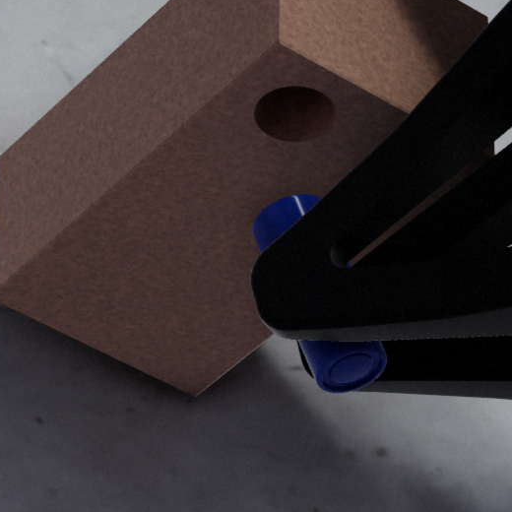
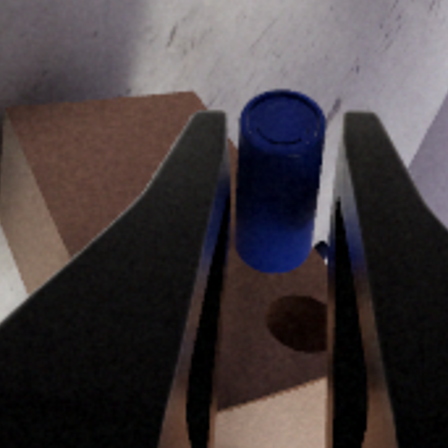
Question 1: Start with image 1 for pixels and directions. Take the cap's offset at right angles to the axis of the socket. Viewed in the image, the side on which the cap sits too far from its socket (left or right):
Left

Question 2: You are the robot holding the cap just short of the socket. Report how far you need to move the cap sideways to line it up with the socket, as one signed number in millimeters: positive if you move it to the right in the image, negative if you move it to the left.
+1.0 mm

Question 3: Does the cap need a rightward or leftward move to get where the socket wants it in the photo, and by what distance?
Rightward, 1.0 mm

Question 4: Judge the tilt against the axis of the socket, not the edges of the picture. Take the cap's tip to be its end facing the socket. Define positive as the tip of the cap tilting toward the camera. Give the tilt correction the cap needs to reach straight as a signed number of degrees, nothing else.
-4.2

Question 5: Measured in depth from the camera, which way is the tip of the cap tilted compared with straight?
Toward the camera

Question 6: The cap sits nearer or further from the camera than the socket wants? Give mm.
Further, 10.5 mm.

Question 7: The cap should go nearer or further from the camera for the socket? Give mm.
Nearer, 10.5 mm.

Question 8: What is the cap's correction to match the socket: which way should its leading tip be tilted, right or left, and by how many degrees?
Right, 18.5 degrees

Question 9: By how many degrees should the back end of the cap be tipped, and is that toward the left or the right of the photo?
18.5°, toward the left.

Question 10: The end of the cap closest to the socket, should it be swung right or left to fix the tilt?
It should be swung right.
